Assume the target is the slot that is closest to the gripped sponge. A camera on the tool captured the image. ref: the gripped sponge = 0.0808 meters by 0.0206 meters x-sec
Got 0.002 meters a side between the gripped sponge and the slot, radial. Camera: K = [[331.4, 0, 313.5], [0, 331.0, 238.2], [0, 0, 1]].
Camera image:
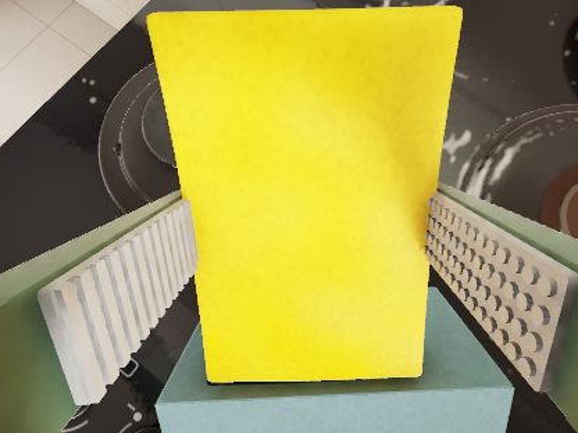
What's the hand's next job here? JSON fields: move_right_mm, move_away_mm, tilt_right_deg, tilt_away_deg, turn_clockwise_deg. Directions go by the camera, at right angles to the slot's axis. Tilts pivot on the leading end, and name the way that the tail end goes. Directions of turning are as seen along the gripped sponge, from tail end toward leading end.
{"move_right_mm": 0.0, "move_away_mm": 5.4, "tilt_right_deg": -1, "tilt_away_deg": 0, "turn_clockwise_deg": -1}
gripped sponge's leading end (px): x=314, y=364
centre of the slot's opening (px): x=314, y=360
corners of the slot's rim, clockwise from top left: x=219, y=346, x=407, y=337, x=426, y=377, x=203, y=387
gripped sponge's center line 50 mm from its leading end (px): x=311, y=247
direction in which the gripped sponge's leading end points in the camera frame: [0.02, 0.94, 0.34]
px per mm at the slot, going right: 2.4
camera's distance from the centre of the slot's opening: 14.7 cm
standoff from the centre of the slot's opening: 3 mm
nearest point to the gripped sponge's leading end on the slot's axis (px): x=314, y=355
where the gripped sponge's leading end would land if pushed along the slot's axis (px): x=314, y=369
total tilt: 1.0°
